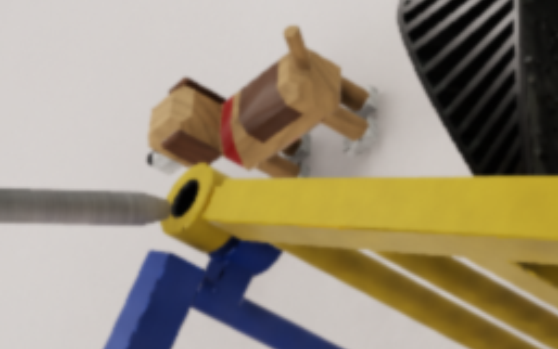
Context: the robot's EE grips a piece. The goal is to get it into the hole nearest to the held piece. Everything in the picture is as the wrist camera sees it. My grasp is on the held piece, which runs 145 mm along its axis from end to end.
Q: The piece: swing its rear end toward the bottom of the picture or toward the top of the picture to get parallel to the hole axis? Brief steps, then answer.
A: Leading end at [166, 209]
30 mm back along its center line: [3, 205]
If it were straight, that would be at [22, 133]
The difference has a component of 71.9 px toward the bottom of the picture
At about 5.93 px/mm, that's 71.9 / 5.93 = 12.1 mm
Its rear end leans asin(12.1 / 30) = 24° that way, so its leading end points toward the top of the picture
Answer: up
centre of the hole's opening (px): [184, 198]
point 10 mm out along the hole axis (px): [137, 173]
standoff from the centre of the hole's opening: 2.2 mm
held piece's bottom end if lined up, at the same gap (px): [174, 193]
